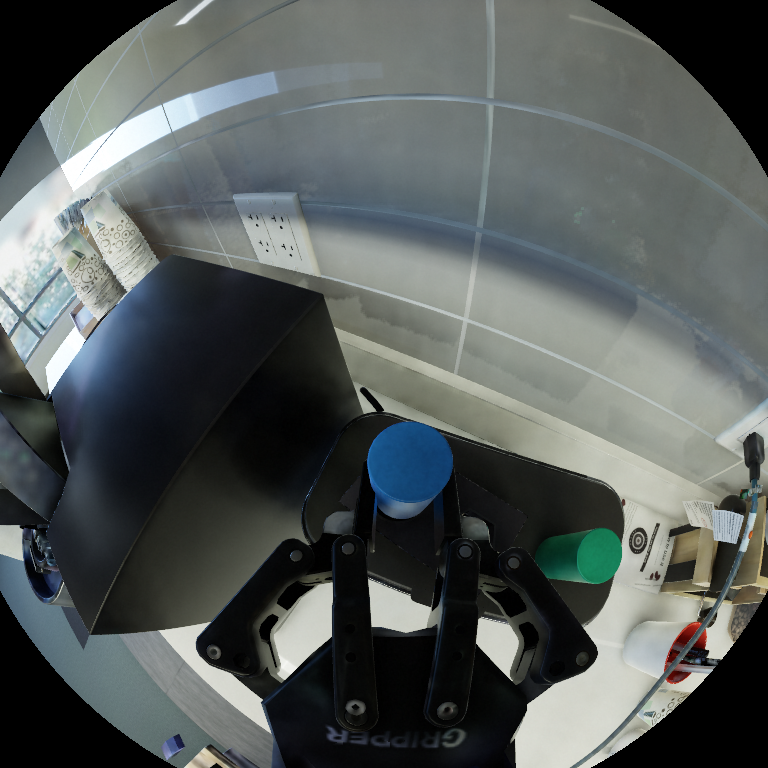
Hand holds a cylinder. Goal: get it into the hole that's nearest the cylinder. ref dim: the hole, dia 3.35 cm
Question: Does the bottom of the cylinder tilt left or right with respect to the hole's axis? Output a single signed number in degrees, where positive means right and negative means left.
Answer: -5
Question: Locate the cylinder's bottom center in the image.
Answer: (402, 491)
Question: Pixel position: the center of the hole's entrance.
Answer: (398, 492)
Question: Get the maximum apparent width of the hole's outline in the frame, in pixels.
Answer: 59
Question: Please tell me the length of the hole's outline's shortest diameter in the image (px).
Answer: 55
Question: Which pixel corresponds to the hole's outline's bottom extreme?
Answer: (399, 521)
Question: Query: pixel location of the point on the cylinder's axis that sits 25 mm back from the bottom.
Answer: (405, 482)
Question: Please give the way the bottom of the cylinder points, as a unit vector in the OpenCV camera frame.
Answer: [0.01, 0.51, 0.86]
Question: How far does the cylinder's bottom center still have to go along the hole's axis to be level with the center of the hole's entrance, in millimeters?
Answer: Can't tell exactly when looking along the axis: about 3 to 22 mm. A look from the side would help.
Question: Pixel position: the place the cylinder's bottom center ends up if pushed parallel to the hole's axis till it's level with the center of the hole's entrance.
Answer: (402, 493)
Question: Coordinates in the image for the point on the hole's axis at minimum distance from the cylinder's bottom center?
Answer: (398, 490)
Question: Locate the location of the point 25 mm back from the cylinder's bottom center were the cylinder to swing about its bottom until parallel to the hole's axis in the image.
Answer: (400, 481)
